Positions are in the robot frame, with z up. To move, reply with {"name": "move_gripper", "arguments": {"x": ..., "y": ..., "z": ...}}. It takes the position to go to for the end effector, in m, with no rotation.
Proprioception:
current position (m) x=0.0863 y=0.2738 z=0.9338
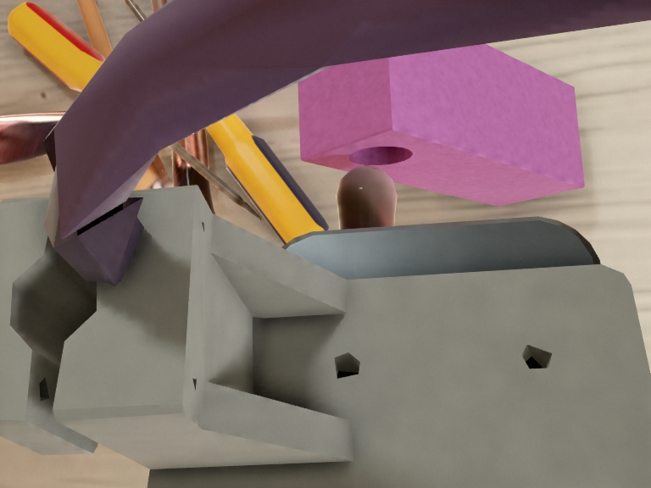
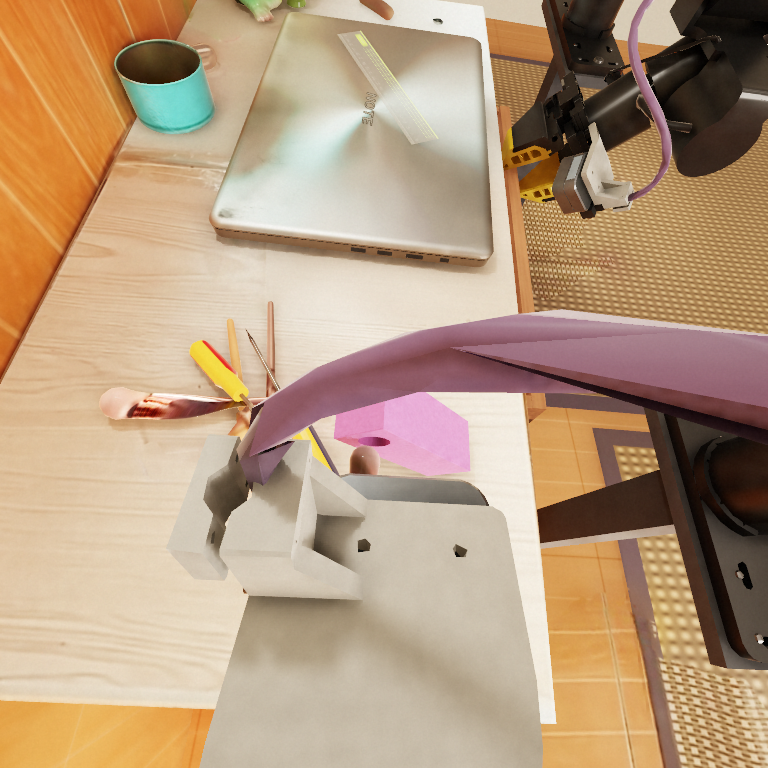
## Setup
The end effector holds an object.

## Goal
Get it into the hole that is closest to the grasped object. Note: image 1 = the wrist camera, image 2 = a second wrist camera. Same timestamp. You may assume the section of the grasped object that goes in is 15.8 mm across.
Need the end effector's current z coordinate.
0.9338

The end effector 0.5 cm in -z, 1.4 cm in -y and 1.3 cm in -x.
{"name": "move_gripper", "arguments": {"x": 0.0733, "y": 0.2598, "z": 0.9288}}
